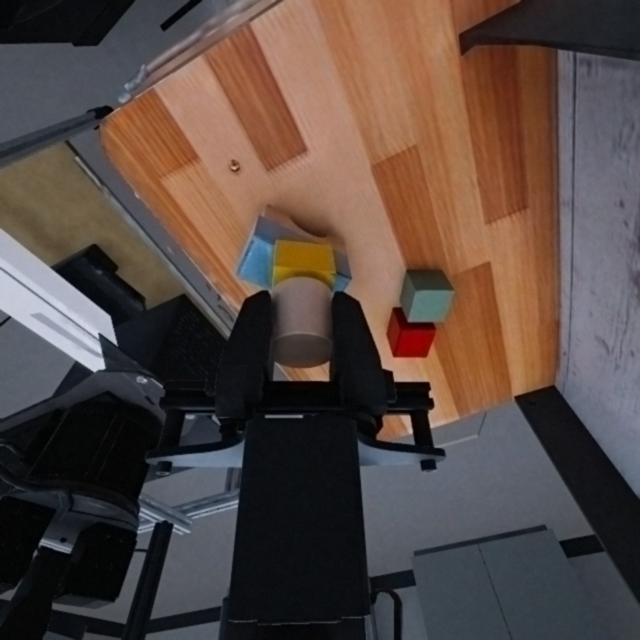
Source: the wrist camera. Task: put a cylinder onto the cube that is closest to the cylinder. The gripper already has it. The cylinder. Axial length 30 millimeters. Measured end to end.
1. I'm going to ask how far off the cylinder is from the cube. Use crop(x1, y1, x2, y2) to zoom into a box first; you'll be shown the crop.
crop(210, 220, 390, 400)
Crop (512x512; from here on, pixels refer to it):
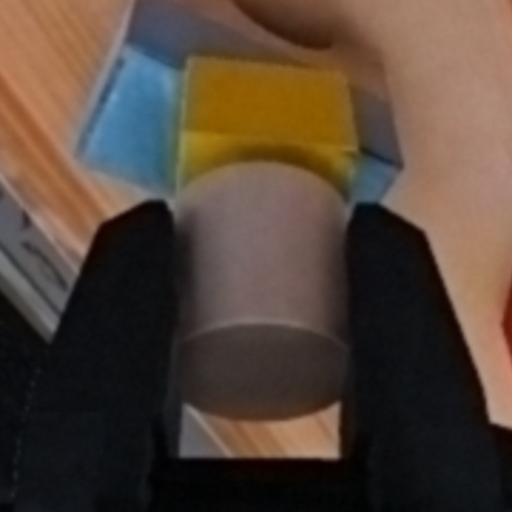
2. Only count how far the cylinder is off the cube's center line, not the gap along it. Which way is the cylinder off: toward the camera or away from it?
Toward the camera, 3 mm.
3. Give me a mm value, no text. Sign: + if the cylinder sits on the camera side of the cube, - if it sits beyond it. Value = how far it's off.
3
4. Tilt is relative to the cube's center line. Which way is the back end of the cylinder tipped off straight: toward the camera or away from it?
The back end is tipped away from the camera.
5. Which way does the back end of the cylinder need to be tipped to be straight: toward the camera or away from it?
The back end needs to be tipped toward the camera.
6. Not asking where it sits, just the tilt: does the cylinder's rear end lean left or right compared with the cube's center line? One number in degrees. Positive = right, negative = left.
-1
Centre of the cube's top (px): (261, 215)
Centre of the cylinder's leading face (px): (259, 218)
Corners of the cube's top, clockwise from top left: (179, 134), (361, 153), (333, 285), (169, 272)
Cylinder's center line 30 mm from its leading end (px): (258, 375)
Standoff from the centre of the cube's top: 5 mm
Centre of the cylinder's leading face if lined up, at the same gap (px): (261, 233)
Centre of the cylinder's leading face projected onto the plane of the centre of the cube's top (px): (259, 199)
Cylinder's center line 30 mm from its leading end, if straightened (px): (261, 342)
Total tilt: 14 deg
